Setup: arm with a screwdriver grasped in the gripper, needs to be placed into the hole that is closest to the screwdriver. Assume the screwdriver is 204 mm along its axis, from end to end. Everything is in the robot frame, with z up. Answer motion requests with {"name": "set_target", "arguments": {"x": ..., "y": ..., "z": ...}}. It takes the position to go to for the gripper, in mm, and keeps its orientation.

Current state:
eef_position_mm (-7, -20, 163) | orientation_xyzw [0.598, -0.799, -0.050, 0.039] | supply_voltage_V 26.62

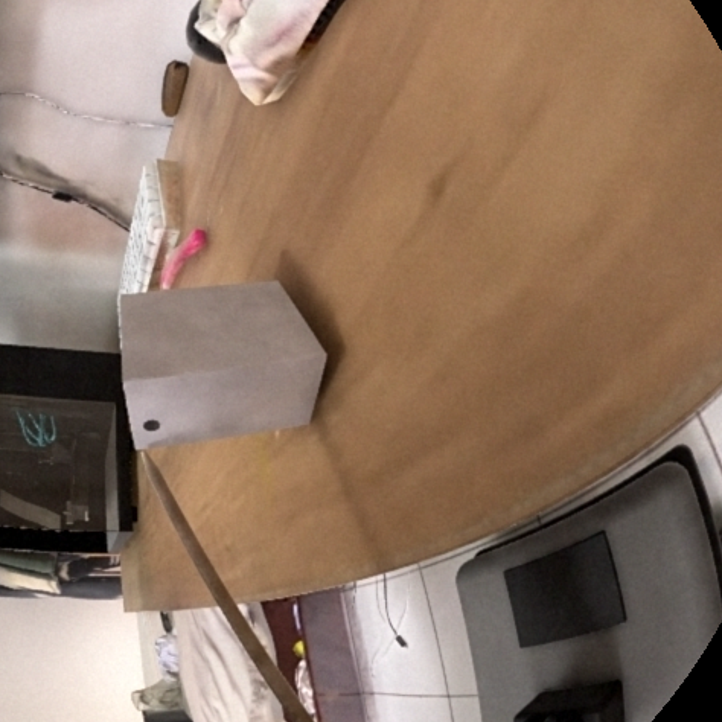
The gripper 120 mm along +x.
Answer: {"name": "set_target", "arguments": {"x": 113, "y": -20, "z": 163}}
